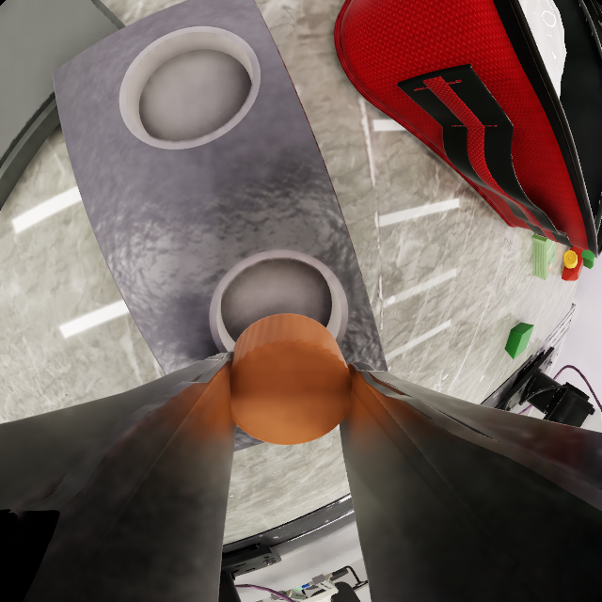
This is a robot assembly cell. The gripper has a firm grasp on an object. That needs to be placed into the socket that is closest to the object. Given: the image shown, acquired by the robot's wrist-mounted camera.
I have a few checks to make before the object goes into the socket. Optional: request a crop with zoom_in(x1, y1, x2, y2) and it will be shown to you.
zoom_in(110, 170, 420, 480)
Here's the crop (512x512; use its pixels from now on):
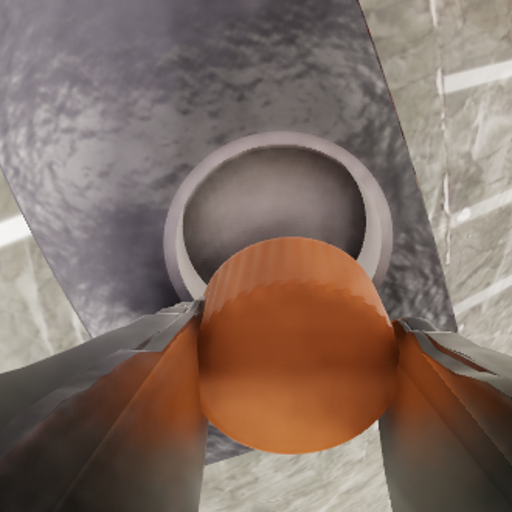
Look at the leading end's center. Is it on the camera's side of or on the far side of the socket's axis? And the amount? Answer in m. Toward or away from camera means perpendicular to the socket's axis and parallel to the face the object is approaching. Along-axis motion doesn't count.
far side, 0.0116 m
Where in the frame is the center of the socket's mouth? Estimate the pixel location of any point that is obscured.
x=280, y=248
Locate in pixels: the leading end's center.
x=290, y=323
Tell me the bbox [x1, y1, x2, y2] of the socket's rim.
[176, 144, 381, 338]
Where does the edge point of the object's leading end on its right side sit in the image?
x=379, y=303
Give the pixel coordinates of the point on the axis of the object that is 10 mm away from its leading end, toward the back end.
x=294, y=358
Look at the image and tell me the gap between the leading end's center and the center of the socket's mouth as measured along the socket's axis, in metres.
0.0020 m
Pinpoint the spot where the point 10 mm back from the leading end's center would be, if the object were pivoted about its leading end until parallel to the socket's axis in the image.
x=298, y=359
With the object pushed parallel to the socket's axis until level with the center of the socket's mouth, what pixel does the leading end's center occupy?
x=289, y=317
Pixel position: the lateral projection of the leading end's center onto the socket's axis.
x=281, y=253
